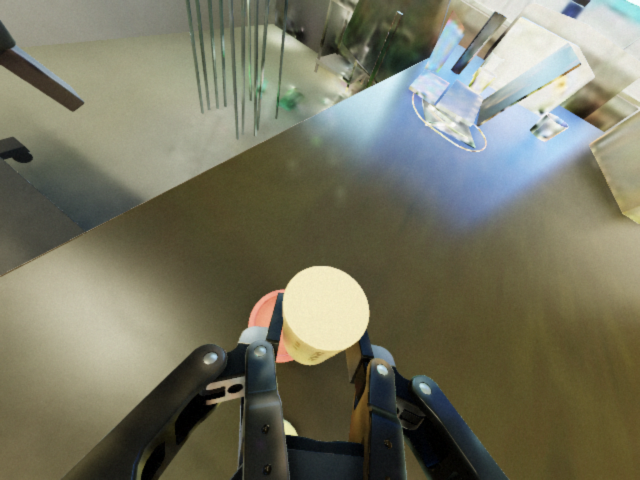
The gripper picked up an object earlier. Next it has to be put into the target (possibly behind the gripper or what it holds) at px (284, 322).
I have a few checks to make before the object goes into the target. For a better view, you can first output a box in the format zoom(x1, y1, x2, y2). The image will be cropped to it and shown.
zoom(200, 270, 370, 440)
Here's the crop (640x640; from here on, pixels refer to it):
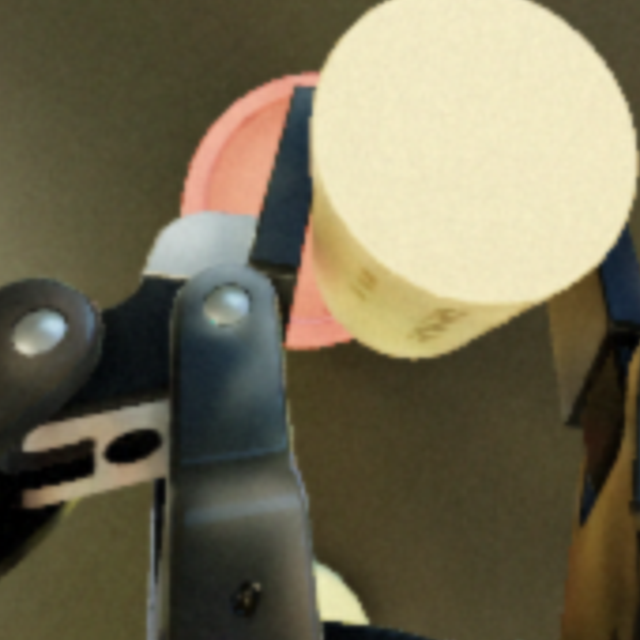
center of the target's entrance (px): (318, 198)
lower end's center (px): (412, 244)
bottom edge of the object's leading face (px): (413, 359)
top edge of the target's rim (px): (326, 91)
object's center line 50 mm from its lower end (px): (476, 129)
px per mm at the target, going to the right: 4.8

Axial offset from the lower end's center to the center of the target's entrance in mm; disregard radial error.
Can't tell exactly when looking along the axis: probably 13 to 33 mm. A side view would help.
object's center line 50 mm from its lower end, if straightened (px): (501, 194)
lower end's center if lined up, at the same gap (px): (334, 178)
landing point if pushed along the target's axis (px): (387, 258)

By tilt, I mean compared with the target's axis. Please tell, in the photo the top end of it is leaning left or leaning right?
left

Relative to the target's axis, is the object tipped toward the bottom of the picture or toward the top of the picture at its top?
up

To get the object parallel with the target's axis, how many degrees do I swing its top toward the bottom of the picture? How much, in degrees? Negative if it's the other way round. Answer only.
10

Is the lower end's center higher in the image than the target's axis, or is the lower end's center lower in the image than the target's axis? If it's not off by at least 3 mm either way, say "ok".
lower

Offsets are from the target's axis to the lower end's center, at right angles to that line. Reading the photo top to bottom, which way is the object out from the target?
Toward the bottom
